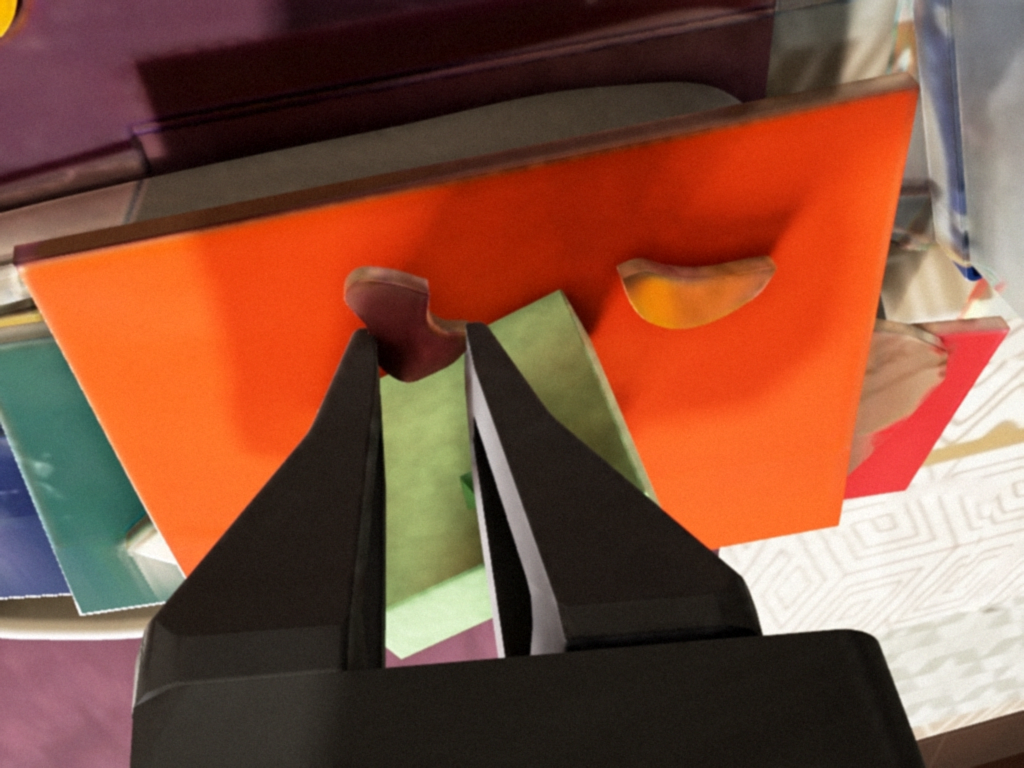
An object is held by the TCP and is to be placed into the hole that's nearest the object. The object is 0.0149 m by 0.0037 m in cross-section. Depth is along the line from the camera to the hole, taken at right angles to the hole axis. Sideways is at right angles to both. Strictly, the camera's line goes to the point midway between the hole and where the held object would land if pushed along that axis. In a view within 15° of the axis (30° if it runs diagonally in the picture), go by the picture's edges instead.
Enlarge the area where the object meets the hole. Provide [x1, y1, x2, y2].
[260, 210, 610, 560]
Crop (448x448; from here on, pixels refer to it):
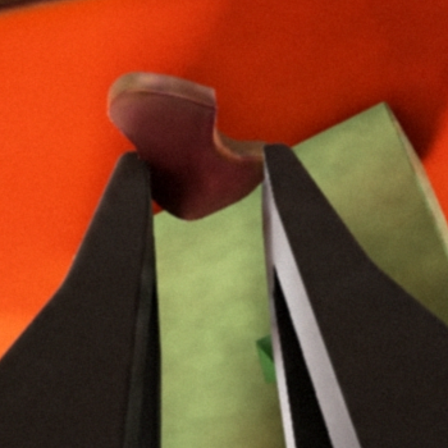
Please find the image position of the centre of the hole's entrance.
(322, 333)
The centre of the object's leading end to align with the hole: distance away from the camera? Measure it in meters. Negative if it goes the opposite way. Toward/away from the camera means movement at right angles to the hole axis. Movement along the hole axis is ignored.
-0.0069
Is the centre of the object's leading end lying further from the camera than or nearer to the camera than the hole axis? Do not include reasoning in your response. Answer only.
Further
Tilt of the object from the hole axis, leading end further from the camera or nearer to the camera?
Nearer
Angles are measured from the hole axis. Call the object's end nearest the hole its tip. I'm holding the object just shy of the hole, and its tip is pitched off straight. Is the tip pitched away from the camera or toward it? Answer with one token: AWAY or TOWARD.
TOWARD
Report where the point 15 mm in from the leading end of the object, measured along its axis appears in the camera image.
(161, 117)
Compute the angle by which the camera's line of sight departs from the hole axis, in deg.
38
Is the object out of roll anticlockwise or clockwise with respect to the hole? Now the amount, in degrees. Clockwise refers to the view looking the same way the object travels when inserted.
4° clockwise
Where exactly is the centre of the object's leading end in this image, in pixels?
(230, 197)
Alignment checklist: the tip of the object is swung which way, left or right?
right
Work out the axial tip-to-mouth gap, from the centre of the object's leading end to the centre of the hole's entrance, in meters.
0.0237
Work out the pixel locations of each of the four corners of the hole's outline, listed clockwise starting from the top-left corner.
(253, 341), (378, 282), (394, 325), (266, 385)
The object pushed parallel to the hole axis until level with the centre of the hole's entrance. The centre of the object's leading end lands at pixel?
(306, 295)
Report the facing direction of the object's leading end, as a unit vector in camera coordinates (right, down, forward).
[0.49, 0.60, 0.63]
